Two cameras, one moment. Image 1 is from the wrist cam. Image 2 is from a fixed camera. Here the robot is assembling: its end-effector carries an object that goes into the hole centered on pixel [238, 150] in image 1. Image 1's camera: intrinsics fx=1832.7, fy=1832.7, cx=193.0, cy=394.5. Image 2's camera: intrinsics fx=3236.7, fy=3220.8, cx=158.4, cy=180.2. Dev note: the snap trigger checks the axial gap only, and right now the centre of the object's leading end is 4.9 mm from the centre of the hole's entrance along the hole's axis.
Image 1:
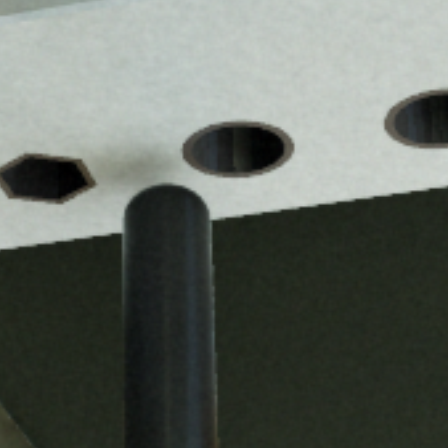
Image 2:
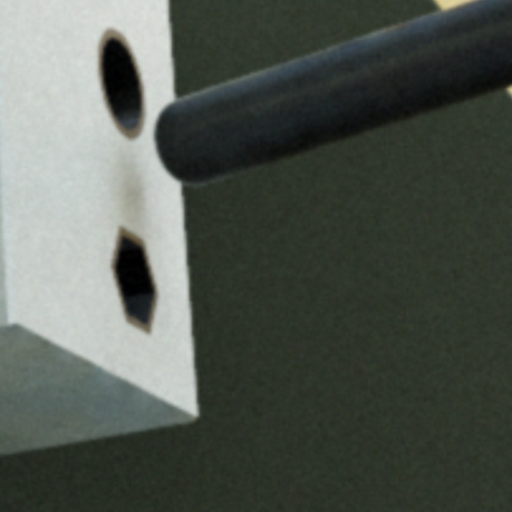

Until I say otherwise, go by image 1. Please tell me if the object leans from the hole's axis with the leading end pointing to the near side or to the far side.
Far side

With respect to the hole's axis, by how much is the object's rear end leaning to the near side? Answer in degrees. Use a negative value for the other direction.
10.0

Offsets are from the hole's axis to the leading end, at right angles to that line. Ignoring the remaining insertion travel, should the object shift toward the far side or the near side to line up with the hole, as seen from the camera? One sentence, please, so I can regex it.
It should shift toward the near side.

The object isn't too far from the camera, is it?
Yes, it is.
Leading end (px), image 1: (166,200)
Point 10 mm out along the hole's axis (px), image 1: (241,228)
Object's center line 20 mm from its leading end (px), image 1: (168,345)
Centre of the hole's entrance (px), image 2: (121,83)
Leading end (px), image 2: (168,149)
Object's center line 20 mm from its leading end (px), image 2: (322,99)
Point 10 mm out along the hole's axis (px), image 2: (203,65)
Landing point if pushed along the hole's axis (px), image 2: (128,157)
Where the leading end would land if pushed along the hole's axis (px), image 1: (165,163)

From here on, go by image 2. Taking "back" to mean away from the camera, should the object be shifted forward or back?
back

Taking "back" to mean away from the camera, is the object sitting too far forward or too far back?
too far forward

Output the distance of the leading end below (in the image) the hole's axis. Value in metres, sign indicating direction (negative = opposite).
0.008

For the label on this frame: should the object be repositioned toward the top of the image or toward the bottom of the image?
Top
